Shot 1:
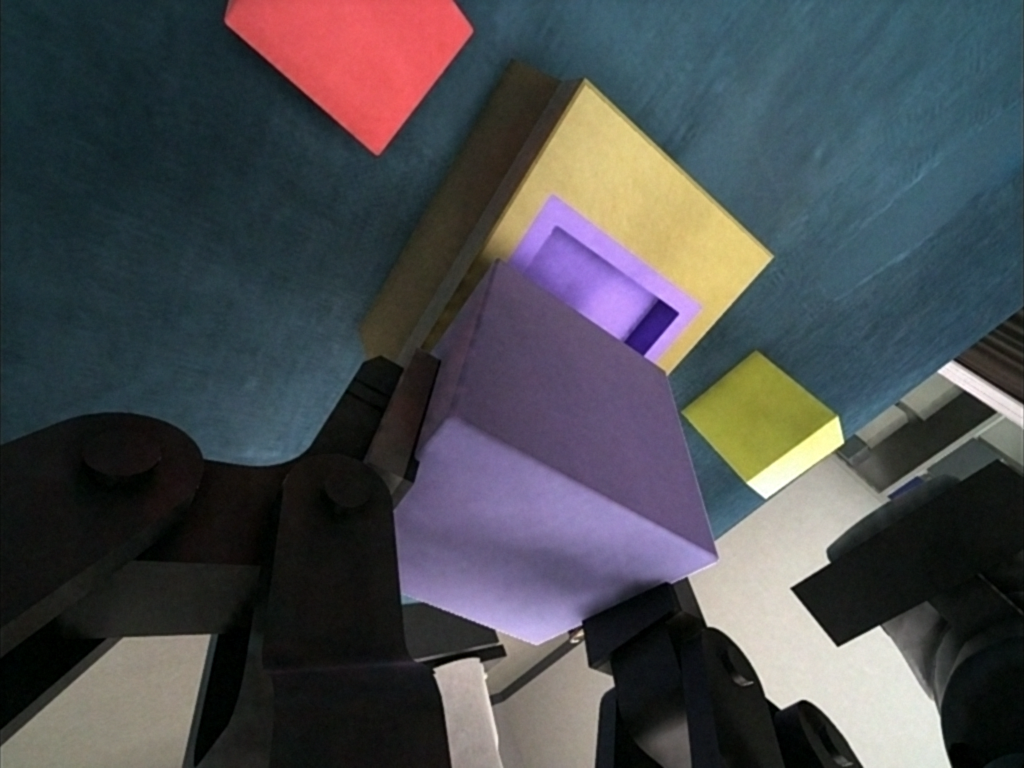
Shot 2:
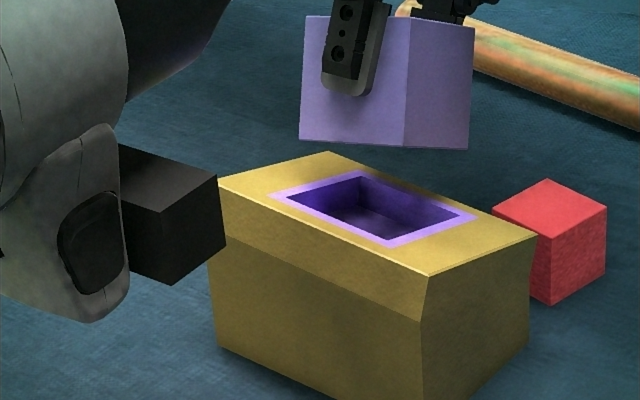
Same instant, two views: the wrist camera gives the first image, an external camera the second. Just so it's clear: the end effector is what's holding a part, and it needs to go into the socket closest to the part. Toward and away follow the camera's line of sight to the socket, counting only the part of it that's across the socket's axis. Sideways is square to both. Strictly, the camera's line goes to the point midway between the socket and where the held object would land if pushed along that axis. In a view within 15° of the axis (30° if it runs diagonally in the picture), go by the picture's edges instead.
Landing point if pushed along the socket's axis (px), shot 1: (511,347)
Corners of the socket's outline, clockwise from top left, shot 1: (555,224), (680,313), (581,429), (456,372)
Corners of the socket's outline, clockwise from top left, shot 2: (284,197), (361,175), (460,215), (387,240)
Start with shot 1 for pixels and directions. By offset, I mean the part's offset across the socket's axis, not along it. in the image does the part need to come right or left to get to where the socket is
right
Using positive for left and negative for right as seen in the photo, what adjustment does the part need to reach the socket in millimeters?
-16.6 mm
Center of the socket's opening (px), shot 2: (373,206)
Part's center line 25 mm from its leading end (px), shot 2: (387,83)
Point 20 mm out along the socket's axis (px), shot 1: (592,376)
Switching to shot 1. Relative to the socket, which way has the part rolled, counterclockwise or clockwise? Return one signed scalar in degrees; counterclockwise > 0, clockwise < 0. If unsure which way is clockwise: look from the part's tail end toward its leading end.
1
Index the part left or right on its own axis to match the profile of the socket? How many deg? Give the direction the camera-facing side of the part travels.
1° right
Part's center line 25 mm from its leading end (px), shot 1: (517,455)
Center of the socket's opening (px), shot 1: (570,342)
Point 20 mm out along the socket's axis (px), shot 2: (382,159)
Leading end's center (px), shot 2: (383,145)
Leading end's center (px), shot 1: (525,383)
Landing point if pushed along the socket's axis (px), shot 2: (375,191)
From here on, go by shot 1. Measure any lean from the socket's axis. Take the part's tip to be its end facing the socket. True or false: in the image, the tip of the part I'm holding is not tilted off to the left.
True
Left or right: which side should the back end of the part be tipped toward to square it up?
Right
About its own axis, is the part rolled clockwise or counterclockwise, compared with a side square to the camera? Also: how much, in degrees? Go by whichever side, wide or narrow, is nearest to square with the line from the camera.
30° clockwise
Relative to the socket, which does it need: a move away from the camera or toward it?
away
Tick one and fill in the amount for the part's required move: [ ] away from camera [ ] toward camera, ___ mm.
Away from camera, 8.5 mm
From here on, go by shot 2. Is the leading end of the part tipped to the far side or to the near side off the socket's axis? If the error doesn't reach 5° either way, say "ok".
Near side
